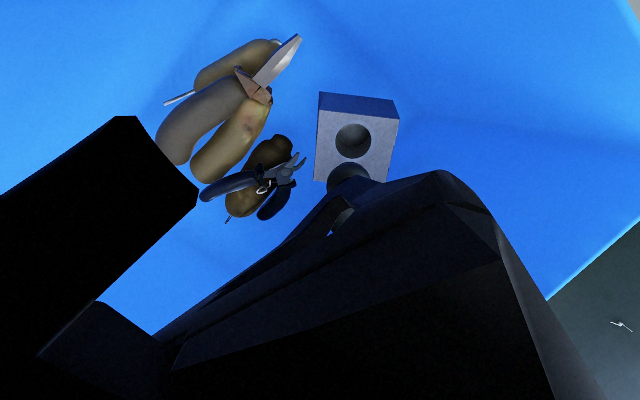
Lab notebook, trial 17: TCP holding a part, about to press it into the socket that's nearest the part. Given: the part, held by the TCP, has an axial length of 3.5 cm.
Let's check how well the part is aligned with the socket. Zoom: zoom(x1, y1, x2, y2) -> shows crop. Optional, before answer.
zoom(260, 100, 430, 270)
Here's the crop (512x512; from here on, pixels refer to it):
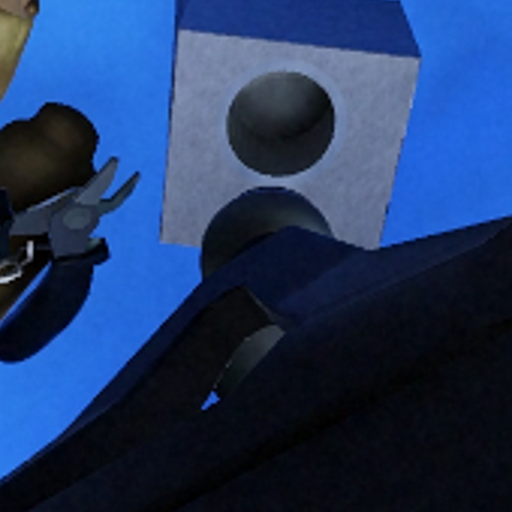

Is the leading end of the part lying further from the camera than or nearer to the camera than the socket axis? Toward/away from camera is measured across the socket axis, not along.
Nearer

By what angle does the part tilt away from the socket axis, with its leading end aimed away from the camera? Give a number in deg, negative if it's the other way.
1
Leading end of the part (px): (271, 230)
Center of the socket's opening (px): (280, 125)
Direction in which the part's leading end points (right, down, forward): [0.12, -0.50, 0.86]
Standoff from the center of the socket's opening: 53 mm
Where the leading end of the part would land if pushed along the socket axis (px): (278, 109)
